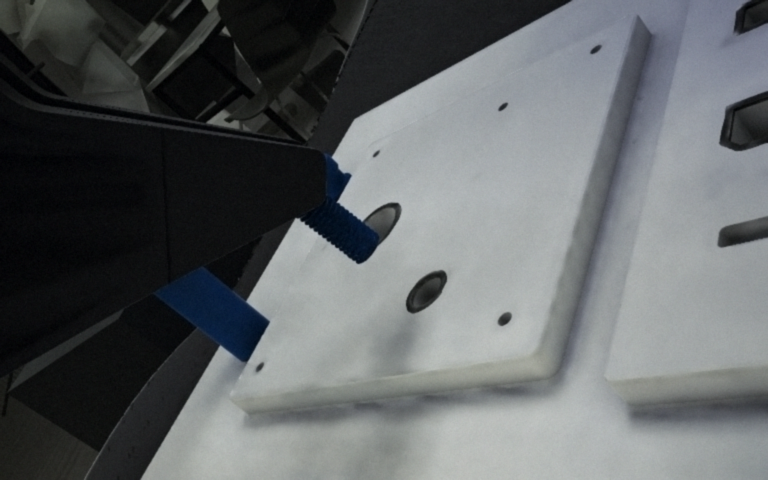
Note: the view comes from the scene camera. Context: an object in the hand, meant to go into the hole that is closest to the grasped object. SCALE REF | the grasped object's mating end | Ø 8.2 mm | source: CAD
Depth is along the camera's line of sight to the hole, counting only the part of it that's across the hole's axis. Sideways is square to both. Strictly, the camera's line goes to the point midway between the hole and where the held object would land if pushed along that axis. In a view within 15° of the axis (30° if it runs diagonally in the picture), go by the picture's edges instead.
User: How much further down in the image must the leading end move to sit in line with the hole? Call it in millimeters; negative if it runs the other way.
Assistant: -2
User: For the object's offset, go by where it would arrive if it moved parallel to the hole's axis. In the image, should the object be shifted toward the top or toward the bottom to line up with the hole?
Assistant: Toward the top
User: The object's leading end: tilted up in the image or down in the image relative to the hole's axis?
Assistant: Up
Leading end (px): (367, 248)
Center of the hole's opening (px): (425, 291)
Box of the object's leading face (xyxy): [355, 233, 380, 263]
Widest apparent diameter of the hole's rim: 38 px
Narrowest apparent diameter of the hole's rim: 18 px
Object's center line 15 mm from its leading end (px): (317, 210)
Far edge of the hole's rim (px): (419, 284)
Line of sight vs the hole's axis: 61 degrees
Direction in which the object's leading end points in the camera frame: [0.72, 0.56, 0.41]
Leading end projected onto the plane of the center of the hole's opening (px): (420, 298)
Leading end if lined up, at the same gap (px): (373, 241)
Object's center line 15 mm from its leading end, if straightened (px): (321, 205)
